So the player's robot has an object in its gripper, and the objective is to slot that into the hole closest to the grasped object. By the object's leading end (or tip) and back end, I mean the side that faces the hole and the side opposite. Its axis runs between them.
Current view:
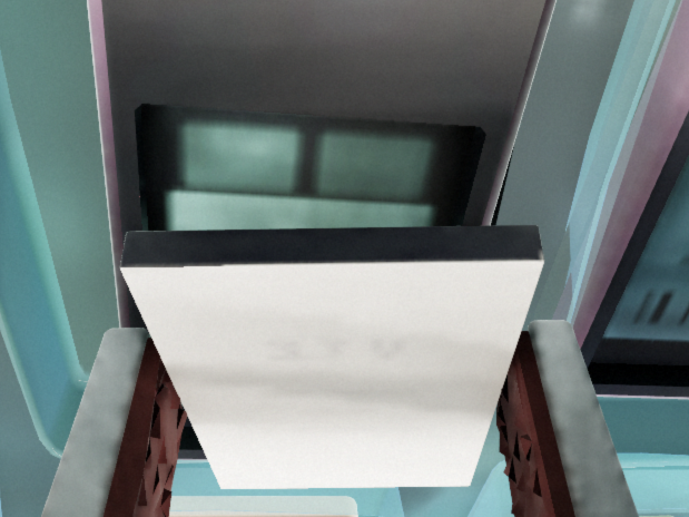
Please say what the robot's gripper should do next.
Swing the object's back end 3 deg to the right and 15 deg toward the viewer, pivoting on its leading end. Twist it 8 deg clockwise, as seen from its back end. Shift the object 6.0 mm to the left and 1.9 mm away from the viewer. Then guide it straight in.

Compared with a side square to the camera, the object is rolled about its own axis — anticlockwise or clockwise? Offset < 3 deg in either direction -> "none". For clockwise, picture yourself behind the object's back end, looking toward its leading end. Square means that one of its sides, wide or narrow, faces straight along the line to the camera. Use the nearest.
none
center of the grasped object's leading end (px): (340, 374)
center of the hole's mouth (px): (295, 314)
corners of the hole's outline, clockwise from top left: (132, 99), (492, 125), (402, 454), (154, 449)
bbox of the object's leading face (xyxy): [125, 223, 538, 462]
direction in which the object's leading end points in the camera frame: [-0.01, -0.82, 0.57]
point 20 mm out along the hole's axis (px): (297, 423)
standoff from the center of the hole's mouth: 13.6 mm
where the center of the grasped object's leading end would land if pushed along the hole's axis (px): (335, 303)
